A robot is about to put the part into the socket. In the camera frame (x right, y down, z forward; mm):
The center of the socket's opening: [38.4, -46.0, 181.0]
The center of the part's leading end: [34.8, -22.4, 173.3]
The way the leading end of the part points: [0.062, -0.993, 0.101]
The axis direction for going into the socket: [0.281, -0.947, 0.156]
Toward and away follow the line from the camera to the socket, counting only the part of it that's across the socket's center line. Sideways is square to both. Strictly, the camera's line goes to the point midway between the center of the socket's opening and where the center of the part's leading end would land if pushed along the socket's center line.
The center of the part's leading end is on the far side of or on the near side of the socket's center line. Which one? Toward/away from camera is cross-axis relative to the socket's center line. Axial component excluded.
near side

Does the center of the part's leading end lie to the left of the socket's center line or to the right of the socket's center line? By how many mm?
right, 3.7 mm

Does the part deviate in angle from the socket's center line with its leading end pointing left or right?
left

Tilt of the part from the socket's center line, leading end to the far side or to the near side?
near side
